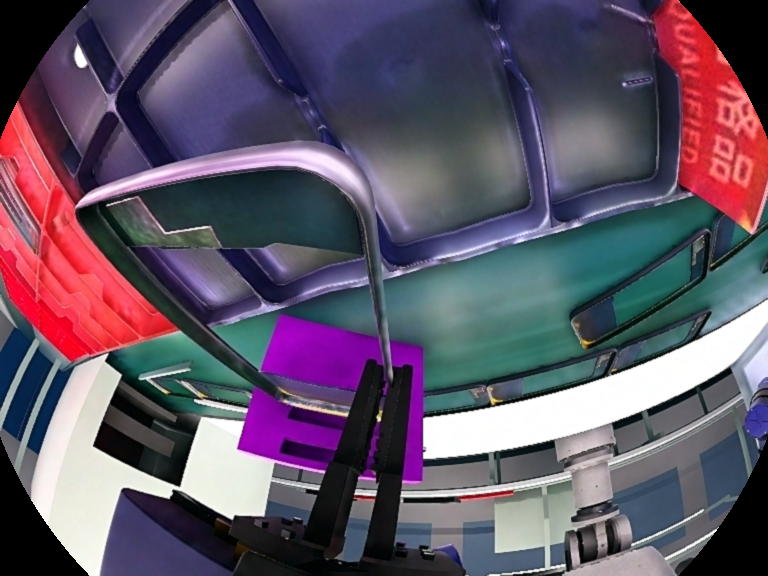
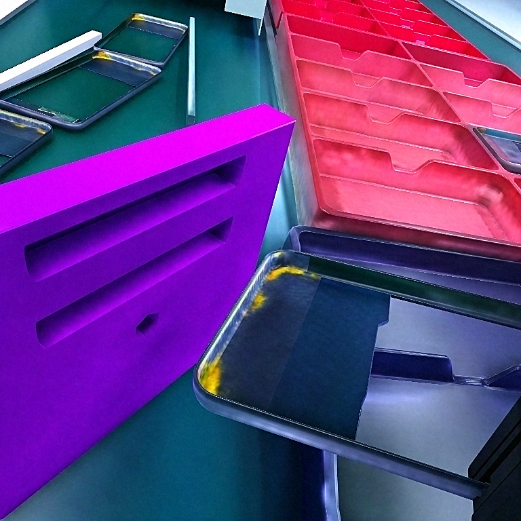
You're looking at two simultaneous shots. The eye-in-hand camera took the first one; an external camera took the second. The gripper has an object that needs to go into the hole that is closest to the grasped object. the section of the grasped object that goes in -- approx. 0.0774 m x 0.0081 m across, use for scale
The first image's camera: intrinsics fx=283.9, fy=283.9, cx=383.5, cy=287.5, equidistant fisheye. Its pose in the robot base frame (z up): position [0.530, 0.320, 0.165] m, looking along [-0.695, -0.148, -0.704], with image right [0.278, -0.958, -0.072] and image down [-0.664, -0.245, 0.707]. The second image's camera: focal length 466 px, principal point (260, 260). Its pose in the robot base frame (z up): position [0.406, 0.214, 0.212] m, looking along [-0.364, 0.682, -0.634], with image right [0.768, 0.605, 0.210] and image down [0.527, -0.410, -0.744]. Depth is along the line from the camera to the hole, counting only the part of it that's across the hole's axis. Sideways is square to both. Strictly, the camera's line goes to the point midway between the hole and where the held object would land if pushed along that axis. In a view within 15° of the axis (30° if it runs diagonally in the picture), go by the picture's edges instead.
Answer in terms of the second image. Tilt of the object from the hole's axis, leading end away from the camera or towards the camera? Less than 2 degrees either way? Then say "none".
towards
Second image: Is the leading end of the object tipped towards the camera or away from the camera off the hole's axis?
towards
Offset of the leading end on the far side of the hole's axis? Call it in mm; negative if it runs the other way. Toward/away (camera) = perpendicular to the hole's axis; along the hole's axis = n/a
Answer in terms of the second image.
4
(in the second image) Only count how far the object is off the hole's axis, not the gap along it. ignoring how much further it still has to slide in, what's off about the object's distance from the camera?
it's too far
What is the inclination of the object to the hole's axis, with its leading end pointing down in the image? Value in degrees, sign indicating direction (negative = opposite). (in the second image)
21
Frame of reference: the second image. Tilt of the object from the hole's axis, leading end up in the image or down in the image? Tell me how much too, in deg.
21 degrees down
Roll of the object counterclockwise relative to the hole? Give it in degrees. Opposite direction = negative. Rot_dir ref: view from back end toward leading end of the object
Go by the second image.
-4
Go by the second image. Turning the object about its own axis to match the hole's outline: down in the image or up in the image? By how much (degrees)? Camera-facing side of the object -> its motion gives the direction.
4 degrees down
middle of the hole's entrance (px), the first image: (342, 422)
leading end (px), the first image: (337, 409)
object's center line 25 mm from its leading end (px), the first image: (327, 401)
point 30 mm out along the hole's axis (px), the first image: (350, 410)
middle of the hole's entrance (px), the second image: (151, 273)
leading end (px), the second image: (234, 309)
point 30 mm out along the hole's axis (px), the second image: (217, 325)
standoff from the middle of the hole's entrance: 30 mm
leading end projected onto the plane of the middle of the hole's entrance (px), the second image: (169, 260)
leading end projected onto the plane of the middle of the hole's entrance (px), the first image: (331, 421)
